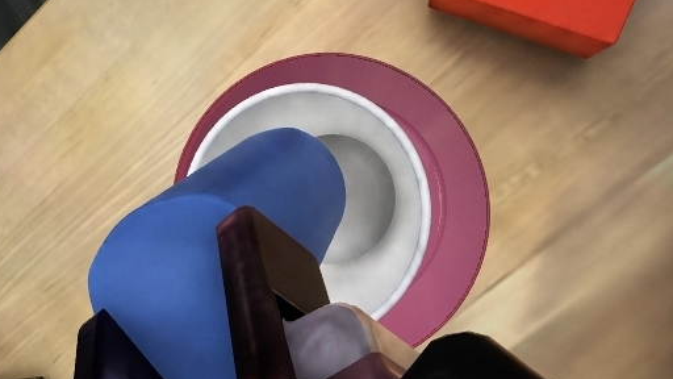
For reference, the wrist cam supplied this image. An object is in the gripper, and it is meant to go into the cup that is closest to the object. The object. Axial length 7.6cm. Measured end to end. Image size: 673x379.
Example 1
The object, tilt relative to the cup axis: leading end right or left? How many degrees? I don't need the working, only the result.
right, 1°

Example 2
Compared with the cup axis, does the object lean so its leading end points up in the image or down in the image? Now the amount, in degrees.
up, 11°

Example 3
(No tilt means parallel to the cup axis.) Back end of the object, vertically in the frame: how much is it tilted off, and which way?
11°, down

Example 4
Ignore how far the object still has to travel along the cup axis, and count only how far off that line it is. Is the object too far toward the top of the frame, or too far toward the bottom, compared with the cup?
Too far toward the top

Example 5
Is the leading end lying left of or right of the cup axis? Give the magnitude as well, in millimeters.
left, 4.6 mm

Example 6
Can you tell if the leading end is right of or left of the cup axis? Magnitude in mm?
left, 4.6 mm

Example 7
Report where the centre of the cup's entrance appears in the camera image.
(298, 217)

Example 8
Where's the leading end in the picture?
(279, 193)

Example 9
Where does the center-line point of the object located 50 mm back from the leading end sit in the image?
(232, 248)

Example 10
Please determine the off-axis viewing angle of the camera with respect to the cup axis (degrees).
11°

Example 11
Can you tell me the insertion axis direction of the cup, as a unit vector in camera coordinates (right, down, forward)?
[0.23, -0.06, 0.97]

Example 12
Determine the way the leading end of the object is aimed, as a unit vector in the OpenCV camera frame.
[0.24, -0.26, 0.94]

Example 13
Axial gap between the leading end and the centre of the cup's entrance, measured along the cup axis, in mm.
Can't tell exactly from nearly end-on: probably 0 to 13 mm. A look from the side would settle it.

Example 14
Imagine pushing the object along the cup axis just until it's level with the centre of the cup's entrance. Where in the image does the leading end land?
(283, 191)

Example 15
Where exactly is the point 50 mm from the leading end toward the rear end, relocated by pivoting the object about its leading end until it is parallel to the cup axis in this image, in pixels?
(234, 204)
